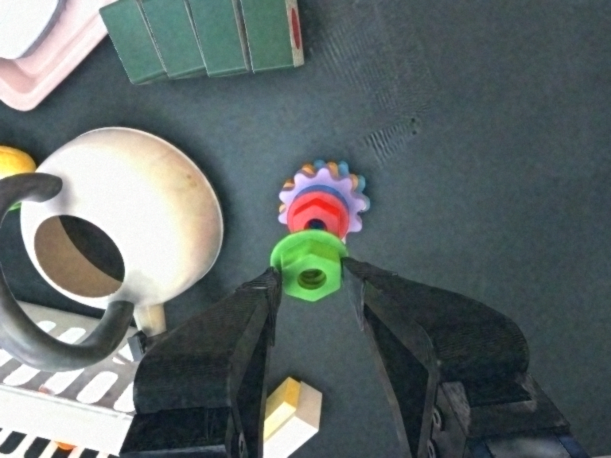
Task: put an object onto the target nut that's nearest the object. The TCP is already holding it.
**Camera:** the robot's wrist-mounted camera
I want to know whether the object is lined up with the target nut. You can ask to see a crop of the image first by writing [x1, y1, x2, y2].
[240, 200, 390, 350]
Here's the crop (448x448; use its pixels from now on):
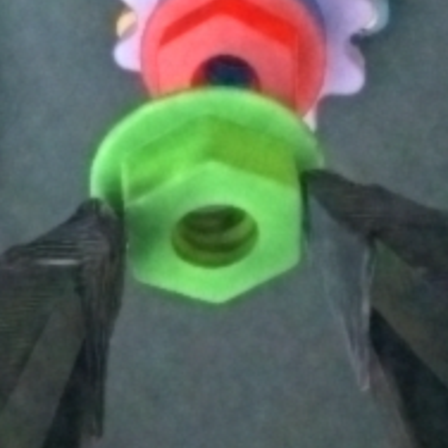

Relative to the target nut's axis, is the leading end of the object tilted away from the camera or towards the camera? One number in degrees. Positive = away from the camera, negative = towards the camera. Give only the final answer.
-8

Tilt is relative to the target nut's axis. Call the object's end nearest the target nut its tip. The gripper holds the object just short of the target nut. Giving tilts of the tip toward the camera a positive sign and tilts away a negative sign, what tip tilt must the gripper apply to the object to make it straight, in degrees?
-8°

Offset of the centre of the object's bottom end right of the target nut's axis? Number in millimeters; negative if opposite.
0.4

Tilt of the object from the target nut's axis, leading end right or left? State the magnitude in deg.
Left, 14°
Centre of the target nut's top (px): (225, 88)
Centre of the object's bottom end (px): (206, 176)
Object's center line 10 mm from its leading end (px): (213, 222)
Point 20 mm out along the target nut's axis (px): (212, 141)

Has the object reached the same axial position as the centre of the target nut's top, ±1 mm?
No
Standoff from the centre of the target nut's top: 30.4 mm
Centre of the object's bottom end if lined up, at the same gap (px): (204, 174)
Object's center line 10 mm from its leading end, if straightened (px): (198, 211)
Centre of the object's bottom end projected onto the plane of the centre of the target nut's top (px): (227, 89)
